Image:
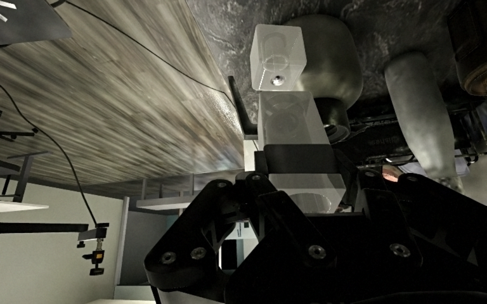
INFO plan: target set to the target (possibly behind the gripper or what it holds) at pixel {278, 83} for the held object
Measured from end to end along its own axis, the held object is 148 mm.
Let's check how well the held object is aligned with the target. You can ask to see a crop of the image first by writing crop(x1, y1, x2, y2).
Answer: crop(230, 40, 350, 160)
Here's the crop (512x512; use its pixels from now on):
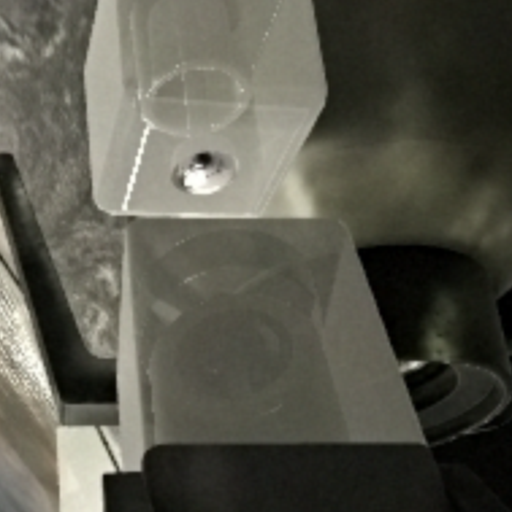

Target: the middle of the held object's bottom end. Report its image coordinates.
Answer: (223, 306)

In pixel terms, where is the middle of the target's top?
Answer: (206, 183)

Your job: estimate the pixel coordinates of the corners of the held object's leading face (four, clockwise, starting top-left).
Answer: (125, 215), (349, 215), (308, 383), (115, 384)

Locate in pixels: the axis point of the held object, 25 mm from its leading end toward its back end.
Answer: (237, 378)

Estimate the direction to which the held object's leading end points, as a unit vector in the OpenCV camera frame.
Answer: [0.00, -0.73, 0.68]

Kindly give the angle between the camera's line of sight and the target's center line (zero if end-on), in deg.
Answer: 55

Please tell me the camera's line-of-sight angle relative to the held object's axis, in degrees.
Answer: 38

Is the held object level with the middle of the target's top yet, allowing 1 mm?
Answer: No

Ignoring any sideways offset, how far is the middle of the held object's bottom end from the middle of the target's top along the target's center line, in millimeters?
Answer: 33.5 mm

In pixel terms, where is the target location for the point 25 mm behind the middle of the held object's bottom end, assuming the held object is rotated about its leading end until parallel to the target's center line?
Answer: (235, 406)

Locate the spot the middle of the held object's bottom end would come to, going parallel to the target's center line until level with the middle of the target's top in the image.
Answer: (209, 182)

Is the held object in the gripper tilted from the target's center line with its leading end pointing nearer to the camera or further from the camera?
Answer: Further

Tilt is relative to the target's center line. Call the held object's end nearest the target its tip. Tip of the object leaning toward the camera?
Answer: No

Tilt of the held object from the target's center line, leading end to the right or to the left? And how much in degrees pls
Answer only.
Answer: 2° left

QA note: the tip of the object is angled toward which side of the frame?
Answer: Left

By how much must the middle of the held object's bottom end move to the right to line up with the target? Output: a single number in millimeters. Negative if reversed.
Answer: -0.7

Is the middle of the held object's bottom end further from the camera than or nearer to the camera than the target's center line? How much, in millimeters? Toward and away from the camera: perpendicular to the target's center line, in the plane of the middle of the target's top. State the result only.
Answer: 0.3 mm nearer

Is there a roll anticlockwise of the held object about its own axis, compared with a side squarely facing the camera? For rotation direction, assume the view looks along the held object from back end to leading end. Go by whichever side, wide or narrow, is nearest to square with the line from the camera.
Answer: No
